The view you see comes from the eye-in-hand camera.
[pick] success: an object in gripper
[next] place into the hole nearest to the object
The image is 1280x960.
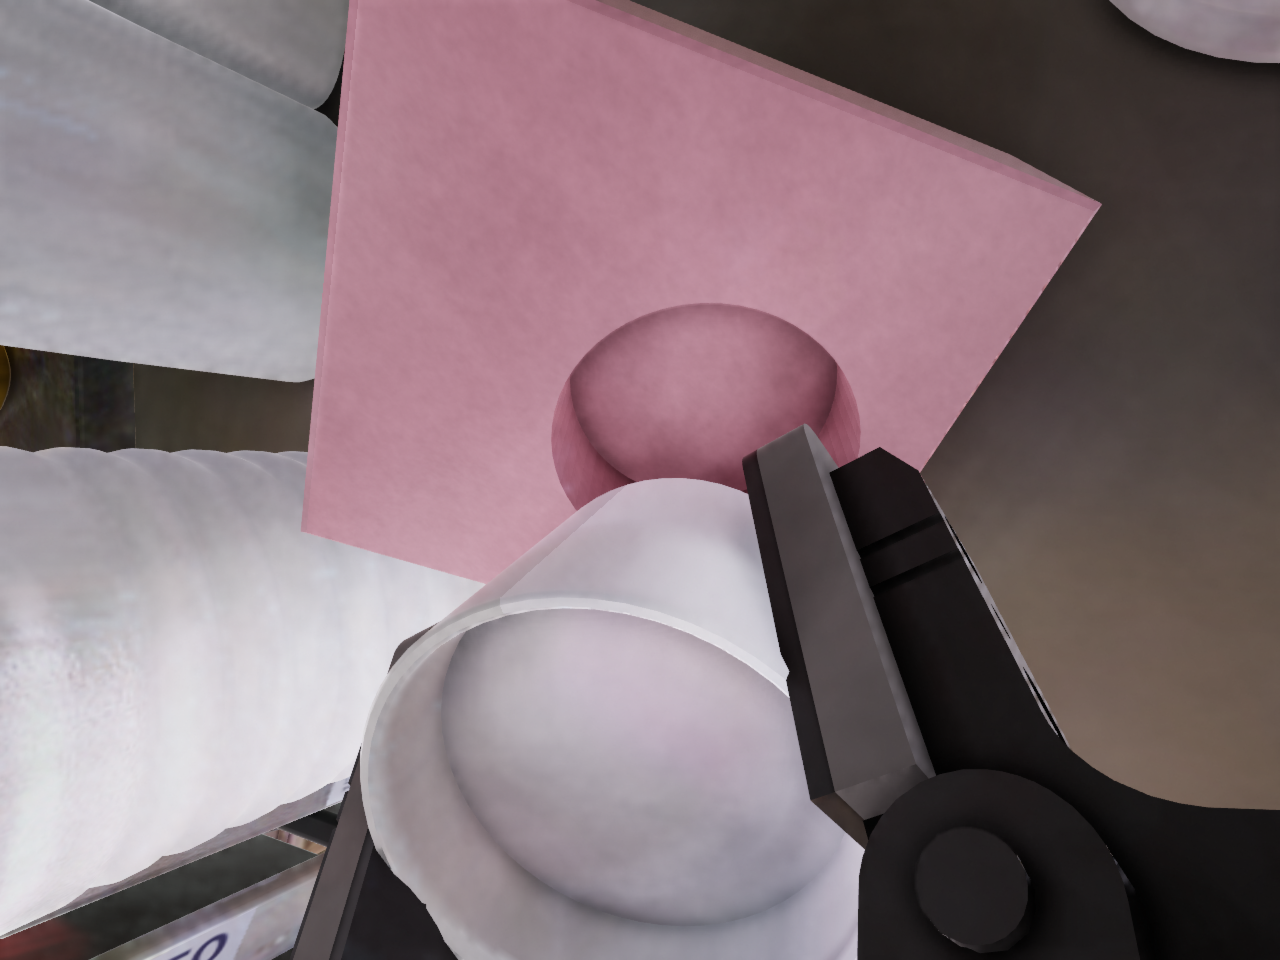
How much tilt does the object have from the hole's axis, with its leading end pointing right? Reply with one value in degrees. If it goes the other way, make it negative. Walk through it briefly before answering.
Leading end at (684, 627)
30 mm back along its center line: (622, 796)
If it were straight, that would be at (681, 867)
The difference has a component of 57.0 px left
At about 11.26 px/mm, that's 57.0 / 11.26 = 5.1 mm
Its rear end leans asin(5.1 / 30) = 10° that way, so its leading end points right
Answer: +10

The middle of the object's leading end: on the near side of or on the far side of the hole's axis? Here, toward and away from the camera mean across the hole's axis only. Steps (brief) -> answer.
Leading end at (684, 627), hole at (703, 451)
Gap along the axis ≈ 31.4 mm
Pushed straight in, it lands at (685, 484)
Its miss has a component of 33.4 px to the far side
Scale that way ≈ 5.33 px/mm
Offset = 33.4 / 5.33 = 6.3 mm
Answer: far side

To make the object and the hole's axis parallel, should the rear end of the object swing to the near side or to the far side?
far side
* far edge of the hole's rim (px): (703, 568)
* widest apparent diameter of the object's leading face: 321 px
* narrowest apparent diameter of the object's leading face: 279 px
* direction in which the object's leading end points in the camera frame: [0.24, -0.30, 0.92]
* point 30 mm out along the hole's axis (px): (707, 581)
